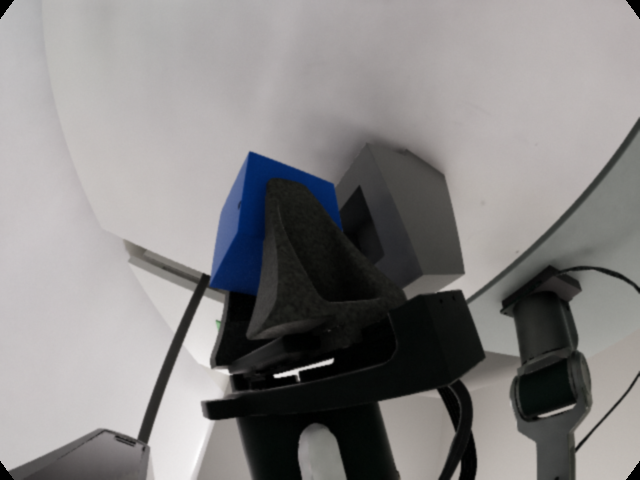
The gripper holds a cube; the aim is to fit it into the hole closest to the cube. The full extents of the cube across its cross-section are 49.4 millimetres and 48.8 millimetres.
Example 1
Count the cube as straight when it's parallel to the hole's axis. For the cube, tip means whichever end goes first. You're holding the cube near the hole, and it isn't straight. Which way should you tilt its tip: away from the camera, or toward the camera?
toward
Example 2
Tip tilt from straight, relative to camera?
2° away from the camera.
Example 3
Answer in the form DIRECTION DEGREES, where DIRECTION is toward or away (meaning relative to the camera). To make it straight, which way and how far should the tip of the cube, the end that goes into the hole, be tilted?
toward 2
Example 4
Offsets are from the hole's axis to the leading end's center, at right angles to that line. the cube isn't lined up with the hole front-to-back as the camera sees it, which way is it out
forward, toward the camera
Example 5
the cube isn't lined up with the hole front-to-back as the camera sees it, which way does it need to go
back, away from the camera
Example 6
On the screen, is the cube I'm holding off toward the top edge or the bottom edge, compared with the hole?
bottom
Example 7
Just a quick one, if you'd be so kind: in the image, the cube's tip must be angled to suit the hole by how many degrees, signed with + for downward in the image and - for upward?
-10°
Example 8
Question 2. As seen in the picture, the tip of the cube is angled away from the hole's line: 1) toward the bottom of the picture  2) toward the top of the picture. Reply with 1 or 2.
1
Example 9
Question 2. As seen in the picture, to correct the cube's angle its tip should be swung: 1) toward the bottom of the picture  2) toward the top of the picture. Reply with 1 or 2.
2
